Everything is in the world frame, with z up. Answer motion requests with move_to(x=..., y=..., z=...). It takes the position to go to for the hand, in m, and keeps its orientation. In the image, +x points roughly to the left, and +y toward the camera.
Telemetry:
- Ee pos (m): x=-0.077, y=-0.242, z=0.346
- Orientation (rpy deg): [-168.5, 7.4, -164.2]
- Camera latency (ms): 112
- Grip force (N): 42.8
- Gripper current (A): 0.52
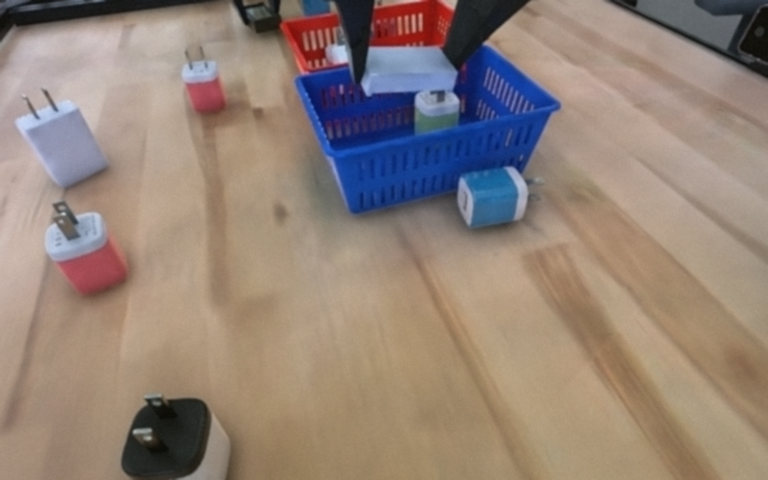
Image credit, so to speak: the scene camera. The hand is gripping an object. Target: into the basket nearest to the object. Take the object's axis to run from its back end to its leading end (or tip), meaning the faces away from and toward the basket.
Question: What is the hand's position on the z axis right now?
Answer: 0.346
